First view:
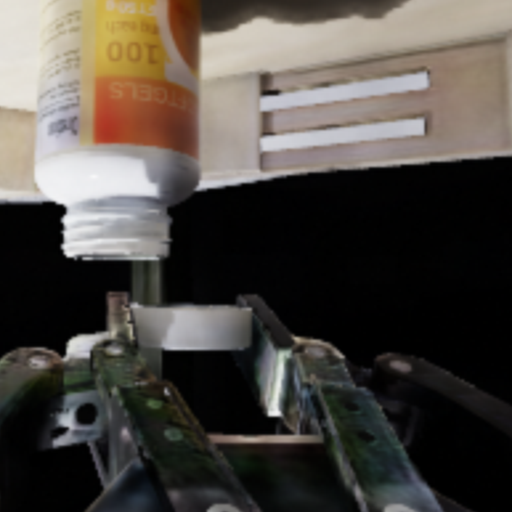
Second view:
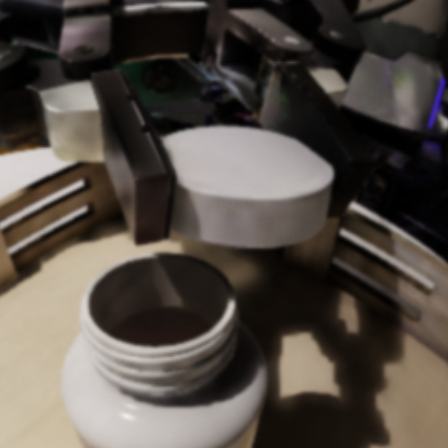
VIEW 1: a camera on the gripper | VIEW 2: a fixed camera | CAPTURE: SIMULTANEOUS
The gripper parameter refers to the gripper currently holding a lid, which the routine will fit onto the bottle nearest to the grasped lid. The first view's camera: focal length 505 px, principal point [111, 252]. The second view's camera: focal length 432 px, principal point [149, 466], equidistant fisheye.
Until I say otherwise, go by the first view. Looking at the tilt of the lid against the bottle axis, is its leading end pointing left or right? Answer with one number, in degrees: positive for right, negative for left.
1

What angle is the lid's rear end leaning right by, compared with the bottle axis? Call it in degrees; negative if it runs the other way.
-1

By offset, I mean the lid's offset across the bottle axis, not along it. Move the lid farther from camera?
Yes

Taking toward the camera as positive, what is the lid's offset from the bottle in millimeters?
7 mm

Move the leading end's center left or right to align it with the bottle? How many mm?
Left, 23 mm

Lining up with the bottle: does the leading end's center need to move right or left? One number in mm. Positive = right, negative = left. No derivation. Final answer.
-23
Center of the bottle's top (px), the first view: [116, 256]
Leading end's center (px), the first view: [187, 306]
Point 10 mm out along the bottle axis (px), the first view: [116, 286]
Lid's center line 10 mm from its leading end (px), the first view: [186, 338]
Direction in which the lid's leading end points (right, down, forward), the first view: [0.02, -1.00, 0.07]
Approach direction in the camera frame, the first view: [0.01, -1.00, 0.08]
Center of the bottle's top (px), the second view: [158, 295]
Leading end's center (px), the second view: [237, 199]
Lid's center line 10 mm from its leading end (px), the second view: [239, 160]
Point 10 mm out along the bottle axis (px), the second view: [155, 260]
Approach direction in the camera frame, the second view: [0.07, 0.45, 0.89]
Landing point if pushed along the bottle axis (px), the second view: [233, 255]
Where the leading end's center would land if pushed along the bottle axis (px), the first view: [187, 255]

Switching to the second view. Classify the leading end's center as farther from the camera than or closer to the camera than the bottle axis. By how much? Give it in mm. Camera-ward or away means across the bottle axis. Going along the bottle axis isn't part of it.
Farther, 17 mm
